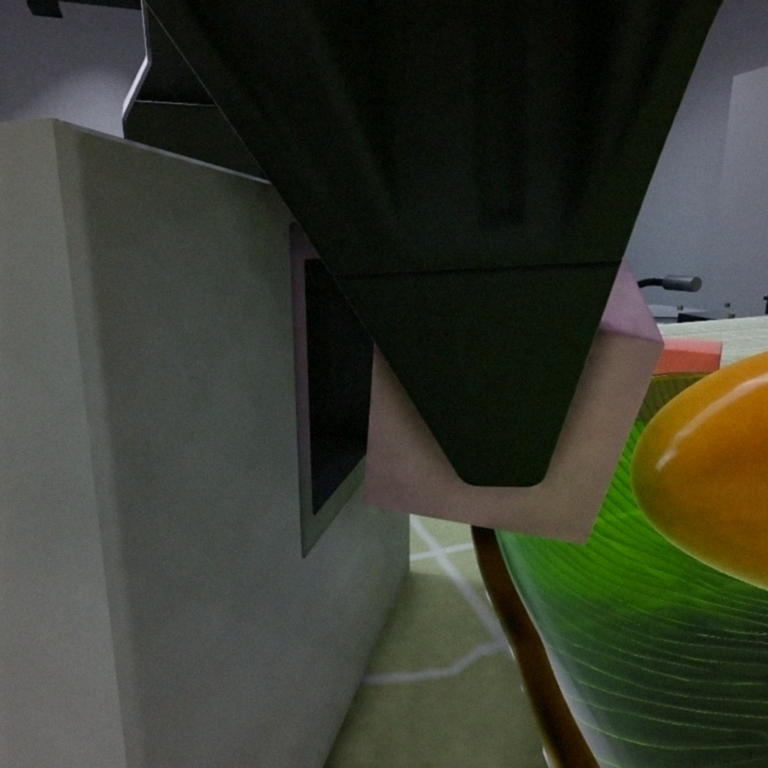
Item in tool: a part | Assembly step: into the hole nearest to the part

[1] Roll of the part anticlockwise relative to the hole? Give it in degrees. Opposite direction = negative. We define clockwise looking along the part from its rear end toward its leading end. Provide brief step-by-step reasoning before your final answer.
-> Across its leading end, its midline runs from (377, 439) to (393, 249)
Matched to the hole, that would run from (371, 455) to (399, 243)
So it's rolled about 20° anticlockwise
Final answer: 20
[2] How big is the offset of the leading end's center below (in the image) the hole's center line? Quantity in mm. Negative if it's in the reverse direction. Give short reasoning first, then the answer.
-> Leading end at (384, 353), hole at (349, 370)
Gap along the axis ≈ 6.2 mm
Pushed straight in, it lands at (348, 352)
Its miss has a component of 17.8 px toward the top of the picture
Scale that way ≈ 6.18 px/mm
Offset = 17.8 / 6.18 = 2.9 mm
Final answer: -2.9
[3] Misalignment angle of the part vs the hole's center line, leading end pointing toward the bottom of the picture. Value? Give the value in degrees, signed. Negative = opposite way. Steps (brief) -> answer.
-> Leading end at (384, 353)
30 mm back along its center line: (577, 383)
If it were straight, that would be at (584, 360)
The difference has a component of 22.5 px toward the bottom of the picture
At about 6.72 px/mm, that's 22.5 / 6.72 = 3.3 mm
Its rear end leans asin(3.3 / 30) = 6° that way, so its leading end points toward the top of the picture
Final answer: -6
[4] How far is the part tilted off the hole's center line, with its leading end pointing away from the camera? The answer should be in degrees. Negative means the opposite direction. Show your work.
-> If it were straight, the part would be seen about 75° from end-on
It's seen about 84° from end-on
Its rear end leans 84 - 75 = 9° further from the camera, so its leading end points nearer to the camera
Final answer: -9
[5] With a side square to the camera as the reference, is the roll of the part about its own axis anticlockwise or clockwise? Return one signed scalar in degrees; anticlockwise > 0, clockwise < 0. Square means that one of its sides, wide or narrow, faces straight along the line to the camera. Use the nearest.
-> 30
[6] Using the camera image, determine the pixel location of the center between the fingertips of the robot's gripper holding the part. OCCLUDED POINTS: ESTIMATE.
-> (494, 419)
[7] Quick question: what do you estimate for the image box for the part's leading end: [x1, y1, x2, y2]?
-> [357, 216, 409, 505]
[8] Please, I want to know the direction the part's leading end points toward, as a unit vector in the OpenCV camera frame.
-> [-0.98, -0.15, 0.10]
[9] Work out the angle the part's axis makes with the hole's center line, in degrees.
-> 11
